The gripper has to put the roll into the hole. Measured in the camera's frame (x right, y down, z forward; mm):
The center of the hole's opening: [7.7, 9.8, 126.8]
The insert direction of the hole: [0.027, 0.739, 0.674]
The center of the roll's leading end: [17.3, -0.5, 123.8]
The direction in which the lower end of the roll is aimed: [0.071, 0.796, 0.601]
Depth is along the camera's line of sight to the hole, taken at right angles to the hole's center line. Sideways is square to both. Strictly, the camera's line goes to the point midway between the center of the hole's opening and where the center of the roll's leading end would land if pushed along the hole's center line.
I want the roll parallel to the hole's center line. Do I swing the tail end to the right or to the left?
right

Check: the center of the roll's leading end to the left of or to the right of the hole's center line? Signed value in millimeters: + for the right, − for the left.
9.3

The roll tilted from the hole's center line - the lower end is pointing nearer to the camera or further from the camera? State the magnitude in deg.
nearer, 5.0°

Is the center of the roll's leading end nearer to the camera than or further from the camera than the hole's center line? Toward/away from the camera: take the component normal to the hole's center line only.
further
